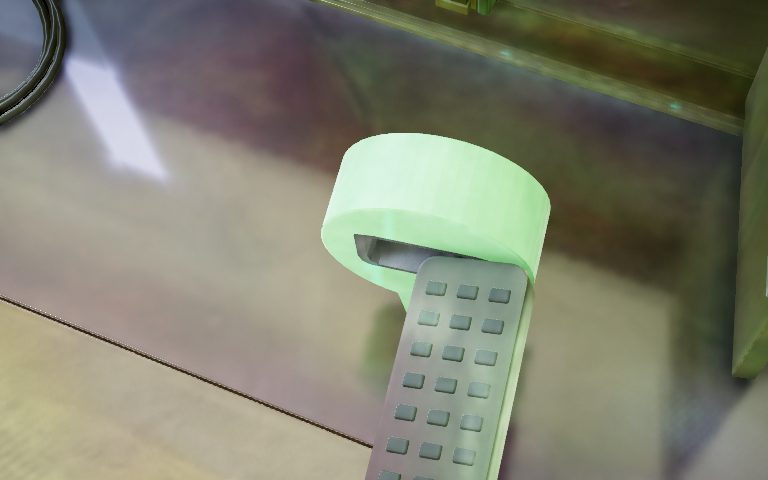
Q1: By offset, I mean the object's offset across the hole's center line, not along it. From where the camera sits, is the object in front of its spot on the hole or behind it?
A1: in front
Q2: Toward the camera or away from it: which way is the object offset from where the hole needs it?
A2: Toward
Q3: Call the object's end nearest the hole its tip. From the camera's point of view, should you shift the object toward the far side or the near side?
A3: The far side
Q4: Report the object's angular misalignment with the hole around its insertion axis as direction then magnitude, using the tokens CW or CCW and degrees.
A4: CCW 13
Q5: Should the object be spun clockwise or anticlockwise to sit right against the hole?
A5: clockwise
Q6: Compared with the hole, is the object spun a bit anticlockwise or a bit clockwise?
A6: anticlockwise
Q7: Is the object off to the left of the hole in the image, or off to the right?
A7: It's off to the right.
